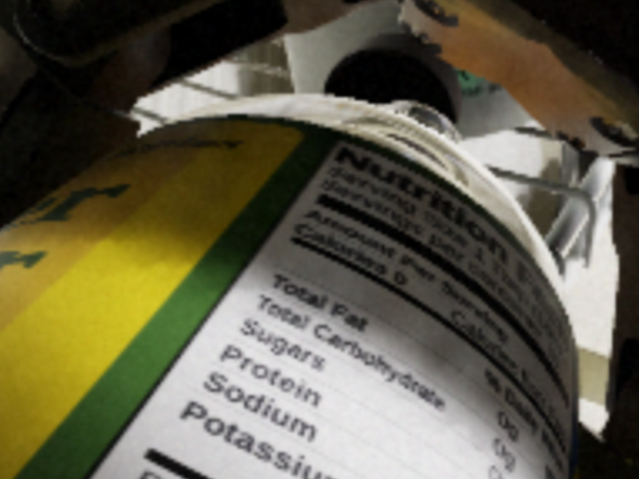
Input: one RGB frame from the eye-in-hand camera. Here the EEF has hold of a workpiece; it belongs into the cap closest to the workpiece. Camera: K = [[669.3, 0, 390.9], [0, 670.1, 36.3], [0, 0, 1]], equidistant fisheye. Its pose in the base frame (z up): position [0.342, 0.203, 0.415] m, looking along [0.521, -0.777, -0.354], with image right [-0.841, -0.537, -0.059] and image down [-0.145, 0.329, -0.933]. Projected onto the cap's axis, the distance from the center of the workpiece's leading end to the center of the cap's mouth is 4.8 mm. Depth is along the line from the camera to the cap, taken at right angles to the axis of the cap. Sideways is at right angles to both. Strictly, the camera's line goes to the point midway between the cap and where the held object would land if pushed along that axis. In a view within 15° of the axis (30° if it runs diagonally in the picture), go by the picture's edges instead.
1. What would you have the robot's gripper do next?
Swing the workpiece's tail end 7° away from the viewer, pivoting on its leading end. Shift the workpiece 8.5 mm to the left and 3.2 mm toward the viewer. Then push it straight in.

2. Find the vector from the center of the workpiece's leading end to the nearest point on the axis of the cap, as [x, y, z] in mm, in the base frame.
[5.6, 1.6, 6.9]

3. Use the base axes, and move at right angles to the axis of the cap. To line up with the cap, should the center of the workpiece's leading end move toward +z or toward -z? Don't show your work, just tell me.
+z

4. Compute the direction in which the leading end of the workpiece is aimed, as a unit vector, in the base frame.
[0.33, -0.94, -0.12]

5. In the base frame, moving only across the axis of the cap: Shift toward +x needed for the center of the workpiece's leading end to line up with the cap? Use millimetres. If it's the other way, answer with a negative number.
5.6

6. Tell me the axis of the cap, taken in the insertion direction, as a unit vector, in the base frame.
[0.27, -0.96, 0.00]

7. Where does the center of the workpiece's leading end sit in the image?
[408, 154]

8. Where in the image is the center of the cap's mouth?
[386, 113]

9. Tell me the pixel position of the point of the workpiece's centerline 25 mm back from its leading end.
[378, 211]

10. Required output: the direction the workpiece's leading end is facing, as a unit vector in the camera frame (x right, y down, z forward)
[0.24, -0.25, 0.94]

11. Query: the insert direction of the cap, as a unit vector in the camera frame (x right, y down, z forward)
[0.29, -0.35, 0.89]

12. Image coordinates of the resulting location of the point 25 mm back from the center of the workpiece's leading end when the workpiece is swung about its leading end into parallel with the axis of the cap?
[371, 223]

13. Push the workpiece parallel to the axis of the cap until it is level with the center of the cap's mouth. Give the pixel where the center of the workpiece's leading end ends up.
[413, 143]

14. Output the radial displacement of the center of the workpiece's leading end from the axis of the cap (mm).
9.1
